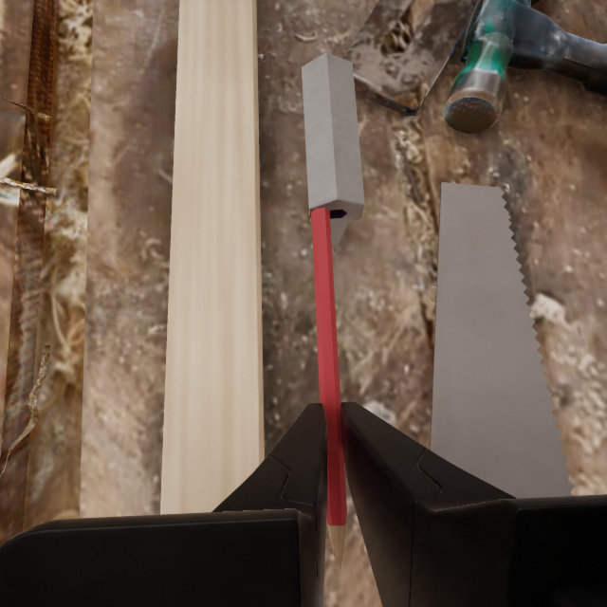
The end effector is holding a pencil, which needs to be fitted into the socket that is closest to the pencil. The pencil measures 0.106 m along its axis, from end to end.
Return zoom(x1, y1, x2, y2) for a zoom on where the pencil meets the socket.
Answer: zoom(220, 160, 380, 320)
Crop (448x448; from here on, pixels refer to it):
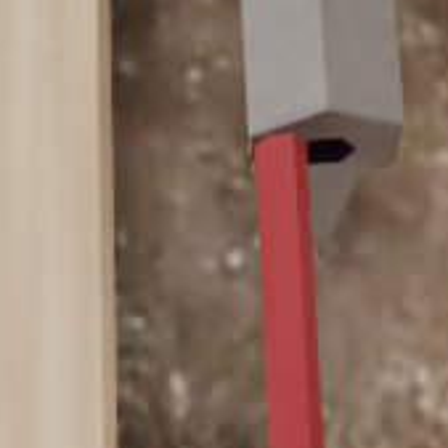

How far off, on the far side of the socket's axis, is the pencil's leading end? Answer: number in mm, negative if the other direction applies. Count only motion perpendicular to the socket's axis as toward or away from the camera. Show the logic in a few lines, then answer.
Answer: Leading end at [280, 145], socket at [325, 151]
Gap along the axis ≈ 2.5 mm
Pushed straight in, it lands at [279, 125]
Its miss has a component of 30.0 px towards the camera
Scale that way ≈ 3.77 px/mm
Offset = 30.0 / 3.77 = 8.0 mm
Final answer: -8.0
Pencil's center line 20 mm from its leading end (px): [289, 309]
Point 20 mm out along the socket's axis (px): [336, 305]
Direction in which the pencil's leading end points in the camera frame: [-0.04, -0.97, 0.23]
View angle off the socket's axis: 65°
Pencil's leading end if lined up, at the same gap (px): [326, 170]
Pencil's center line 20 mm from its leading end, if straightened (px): [290, 309]
